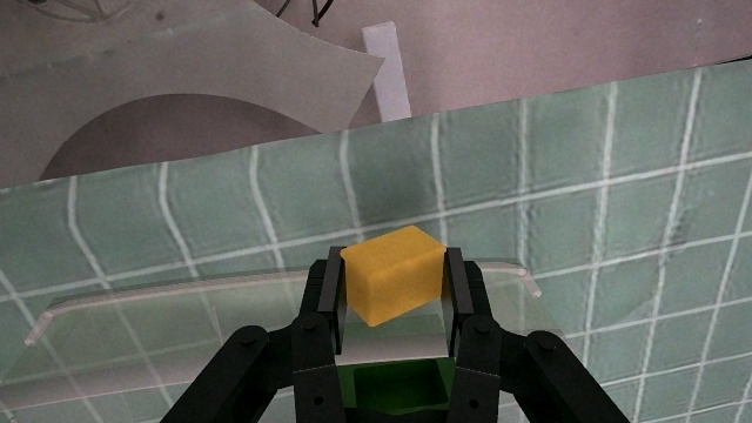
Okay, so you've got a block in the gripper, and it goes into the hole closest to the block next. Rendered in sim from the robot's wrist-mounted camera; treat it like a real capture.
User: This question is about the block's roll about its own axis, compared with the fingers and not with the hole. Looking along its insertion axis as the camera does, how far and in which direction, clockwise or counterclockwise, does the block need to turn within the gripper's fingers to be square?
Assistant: It needs to turn 35° clockwise in the fingers.
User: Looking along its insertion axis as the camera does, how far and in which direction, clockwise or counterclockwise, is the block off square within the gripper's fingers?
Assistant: It's 35° counterclockwise off square in the fingers.
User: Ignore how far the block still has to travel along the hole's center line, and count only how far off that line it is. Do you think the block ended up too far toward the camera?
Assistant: No
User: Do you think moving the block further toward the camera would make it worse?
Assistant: No
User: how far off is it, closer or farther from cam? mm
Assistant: farther, 13.0 mm
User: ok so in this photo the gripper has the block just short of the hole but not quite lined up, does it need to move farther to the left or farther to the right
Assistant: farther to the right
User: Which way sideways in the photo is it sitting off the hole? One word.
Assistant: left
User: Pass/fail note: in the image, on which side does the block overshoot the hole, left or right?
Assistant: Left
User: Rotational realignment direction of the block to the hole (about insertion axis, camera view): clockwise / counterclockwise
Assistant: clockwise
